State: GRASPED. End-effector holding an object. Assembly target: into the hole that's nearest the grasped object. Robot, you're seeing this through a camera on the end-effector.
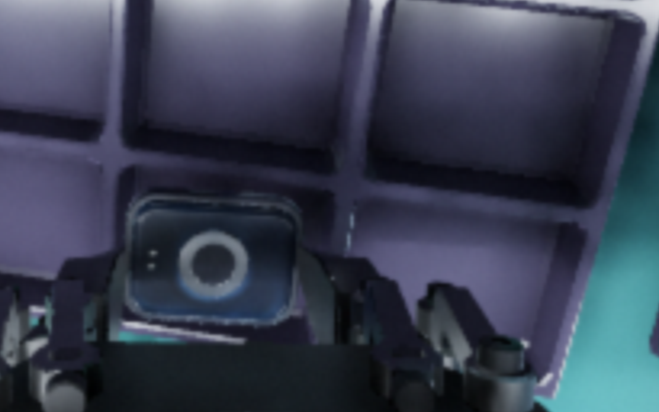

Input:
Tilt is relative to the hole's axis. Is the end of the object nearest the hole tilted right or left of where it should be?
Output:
left
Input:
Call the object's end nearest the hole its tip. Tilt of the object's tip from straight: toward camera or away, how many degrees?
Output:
Away, 8.3°
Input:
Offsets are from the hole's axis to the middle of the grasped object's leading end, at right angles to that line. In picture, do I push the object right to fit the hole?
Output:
Yes
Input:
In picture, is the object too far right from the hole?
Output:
No
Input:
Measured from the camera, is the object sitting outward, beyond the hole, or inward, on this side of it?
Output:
Inward
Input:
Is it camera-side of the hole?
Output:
Yes.
